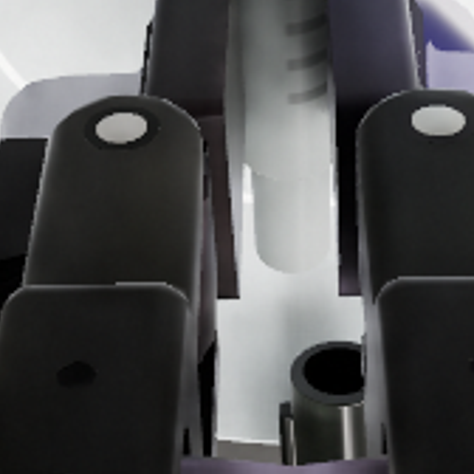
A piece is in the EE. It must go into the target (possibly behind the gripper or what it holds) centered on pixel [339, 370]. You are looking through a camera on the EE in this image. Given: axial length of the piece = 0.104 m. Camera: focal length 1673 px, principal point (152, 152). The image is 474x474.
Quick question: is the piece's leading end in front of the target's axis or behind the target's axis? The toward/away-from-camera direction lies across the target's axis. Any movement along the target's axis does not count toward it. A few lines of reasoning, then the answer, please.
Leading end at (292, 243), target at (339, 370)
Gap along the axis ≈ 21.0 mm
Pushed straight in, it lands at (297, 383)
Its miss has a component of 11.8 px toward the viewer
Scale that way ≈ 5.39 px/mm
Offset = 11.8 / 5.39 = 2.2 mm
Answer: In front
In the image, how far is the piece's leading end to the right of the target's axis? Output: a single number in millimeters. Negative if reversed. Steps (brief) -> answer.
Leading end at (292, 243), target at (339, 370)
Gap along the axis ≈ 21.0 mm
Pushed straight in, it lands at (297, 383)
Its miss has a component of 42.2 px to the left
Scale that way ≈ 8.25 px/mm
Offset = 42.2 / 8.25 = 5.1 mm
Answer: -5.1
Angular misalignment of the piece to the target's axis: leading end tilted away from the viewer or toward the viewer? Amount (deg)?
Away, 16°
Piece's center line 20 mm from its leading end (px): (288, 127)
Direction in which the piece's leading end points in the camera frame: [0.08, 0.65, 0.75]
